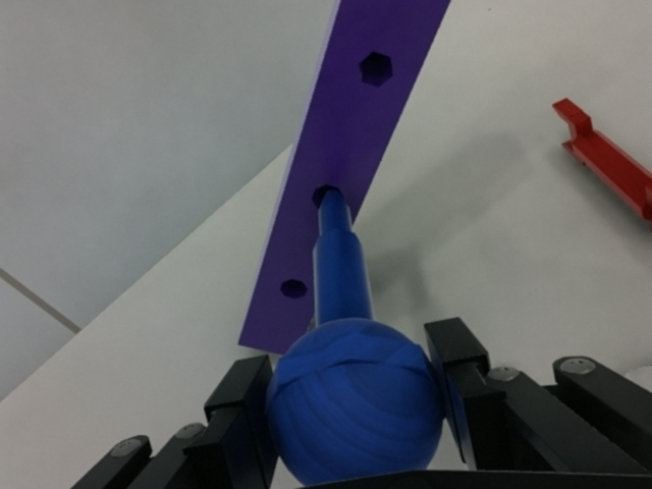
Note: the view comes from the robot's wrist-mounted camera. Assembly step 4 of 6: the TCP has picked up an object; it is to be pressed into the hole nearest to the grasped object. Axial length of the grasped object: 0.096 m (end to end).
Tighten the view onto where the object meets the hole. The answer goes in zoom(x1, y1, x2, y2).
zoom(280, 120, 410, 250)
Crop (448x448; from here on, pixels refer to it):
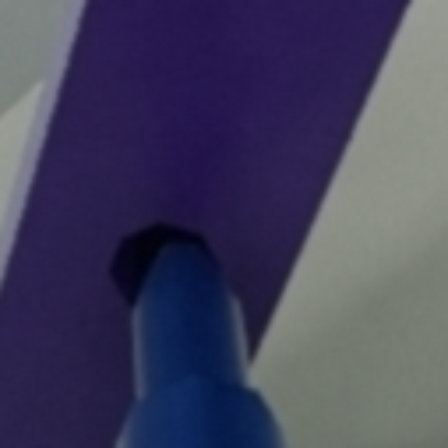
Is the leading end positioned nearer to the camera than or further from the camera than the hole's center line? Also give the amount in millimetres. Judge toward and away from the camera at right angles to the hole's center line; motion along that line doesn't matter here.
Nearer, 4.4 mm
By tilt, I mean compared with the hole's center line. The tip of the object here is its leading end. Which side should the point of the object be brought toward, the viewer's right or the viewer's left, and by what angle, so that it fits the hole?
The viewer's right, 5°
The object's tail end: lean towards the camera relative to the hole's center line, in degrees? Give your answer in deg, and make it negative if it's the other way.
2
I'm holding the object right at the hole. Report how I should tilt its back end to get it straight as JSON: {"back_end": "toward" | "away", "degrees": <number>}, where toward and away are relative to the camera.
{"back_end": "away", "degrees": 2}
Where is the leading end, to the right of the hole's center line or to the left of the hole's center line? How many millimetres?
Right, 1.4 mm
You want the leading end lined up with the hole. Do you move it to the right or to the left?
Left
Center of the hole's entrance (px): (164, 270)
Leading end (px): (180, 259)
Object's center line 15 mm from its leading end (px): (190, 349)
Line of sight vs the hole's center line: 34°
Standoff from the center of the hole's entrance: 4.4 mm
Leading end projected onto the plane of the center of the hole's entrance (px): (182, 234)
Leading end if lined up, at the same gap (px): (163, 296)
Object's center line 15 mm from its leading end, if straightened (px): (174, 353)
